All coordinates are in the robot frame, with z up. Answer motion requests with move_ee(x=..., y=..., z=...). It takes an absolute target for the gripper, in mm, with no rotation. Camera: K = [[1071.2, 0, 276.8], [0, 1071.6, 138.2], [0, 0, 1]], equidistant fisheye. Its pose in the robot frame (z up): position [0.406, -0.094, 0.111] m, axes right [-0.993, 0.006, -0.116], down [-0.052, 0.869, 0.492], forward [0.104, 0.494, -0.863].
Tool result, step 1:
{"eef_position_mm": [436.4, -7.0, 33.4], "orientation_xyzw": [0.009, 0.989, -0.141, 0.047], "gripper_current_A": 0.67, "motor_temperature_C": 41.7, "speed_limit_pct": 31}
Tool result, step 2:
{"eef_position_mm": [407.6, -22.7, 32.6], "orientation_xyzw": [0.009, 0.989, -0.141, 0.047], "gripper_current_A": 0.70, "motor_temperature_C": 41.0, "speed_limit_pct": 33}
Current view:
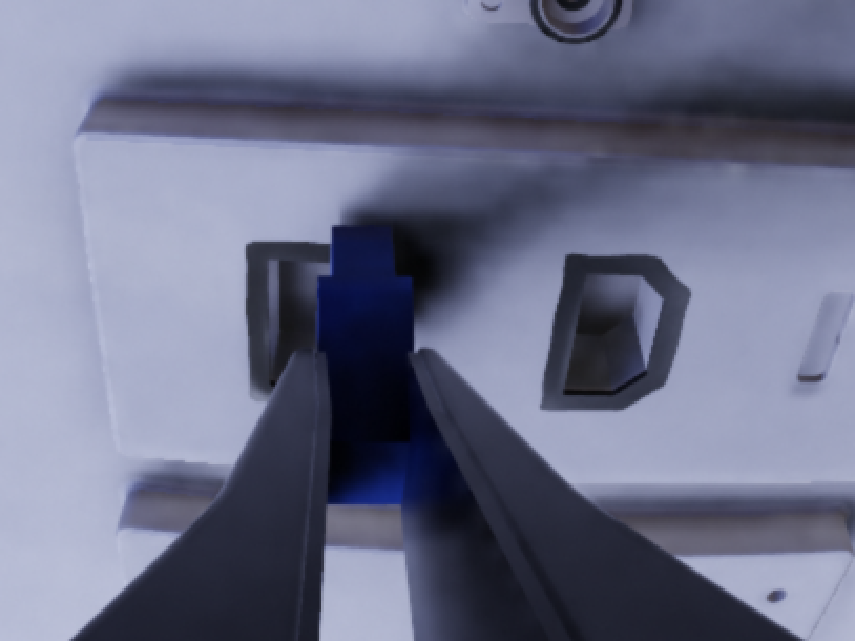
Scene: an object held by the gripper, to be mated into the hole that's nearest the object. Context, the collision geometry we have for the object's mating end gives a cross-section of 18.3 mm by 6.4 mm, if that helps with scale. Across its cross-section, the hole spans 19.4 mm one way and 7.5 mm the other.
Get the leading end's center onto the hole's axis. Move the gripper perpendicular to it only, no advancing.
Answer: move_ee(x=414.3, y=-15.6, z=32.6)
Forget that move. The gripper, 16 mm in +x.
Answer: move_ee(x=423.6, y=-22.7, z=32.6)
